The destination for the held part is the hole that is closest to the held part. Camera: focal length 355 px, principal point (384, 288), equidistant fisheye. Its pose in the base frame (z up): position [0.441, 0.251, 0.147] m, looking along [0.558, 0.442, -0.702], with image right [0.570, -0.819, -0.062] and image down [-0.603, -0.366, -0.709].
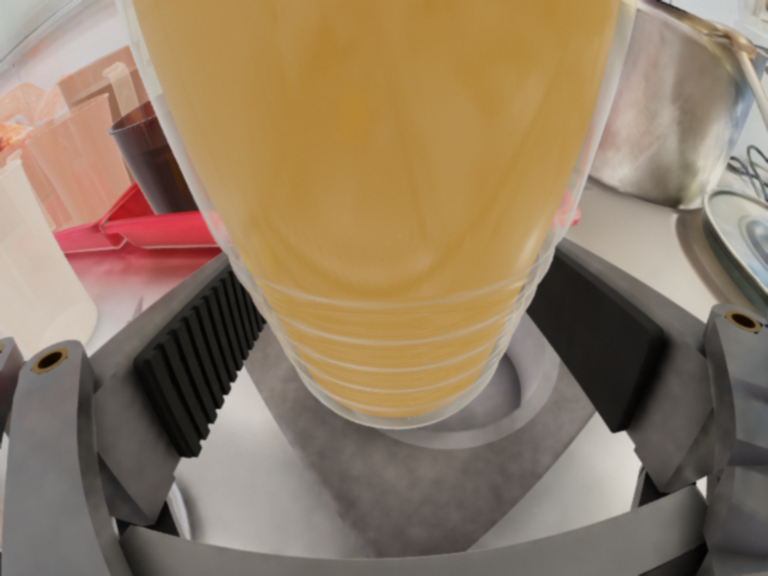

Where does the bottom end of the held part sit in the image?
(396, 336)
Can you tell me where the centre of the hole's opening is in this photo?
(445, 335)
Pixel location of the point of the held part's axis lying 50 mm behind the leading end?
(391, 199)
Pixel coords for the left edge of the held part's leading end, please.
(300, 331)
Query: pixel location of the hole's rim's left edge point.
(342, 331)
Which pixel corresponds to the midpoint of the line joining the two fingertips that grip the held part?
(390, 250)
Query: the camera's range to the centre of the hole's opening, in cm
12.2 cm
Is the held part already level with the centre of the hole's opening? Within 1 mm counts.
No
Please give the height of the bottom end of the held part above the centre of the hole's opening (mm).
6.8 mm
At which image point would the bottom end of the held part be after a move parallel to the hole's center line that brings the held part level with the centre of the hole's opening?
(397, 349)
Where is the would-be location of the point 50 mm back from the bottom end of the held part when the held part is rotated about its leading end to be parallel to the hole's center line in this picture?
(387, 197)
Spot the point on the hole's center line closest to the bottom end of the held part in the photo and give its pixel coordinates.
(446, 322)
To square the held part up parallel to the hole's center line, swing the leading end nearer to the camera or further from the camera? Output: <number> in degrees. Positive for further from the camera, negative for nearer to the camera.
-1.1
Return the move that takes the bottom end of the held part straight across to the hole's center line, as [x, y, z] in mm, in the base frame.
[13.6, -10.7, 0.0]
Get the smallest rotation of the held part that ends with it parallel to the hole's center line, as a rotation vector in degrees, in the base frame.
[-1, 1, 0]
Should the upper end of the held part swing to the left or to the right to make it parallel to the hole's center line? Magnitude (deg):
Left, 0.9°
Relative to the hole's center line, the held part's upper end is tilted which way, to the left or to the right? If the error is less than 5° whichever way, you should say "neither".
neither
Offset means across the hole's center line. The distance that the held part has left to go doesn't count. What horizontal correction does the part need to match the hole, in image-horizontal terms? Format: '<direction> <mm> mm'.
right 16.0 mm
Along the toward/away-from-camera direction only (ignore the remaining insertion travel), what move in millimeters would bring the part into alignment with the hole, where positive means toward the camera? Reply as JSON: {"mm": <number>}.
{"mm": -6.5}
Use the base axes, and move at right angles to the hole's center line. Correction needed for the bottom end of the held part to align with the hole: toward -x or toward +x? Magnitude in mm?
+x, 13.6 mm
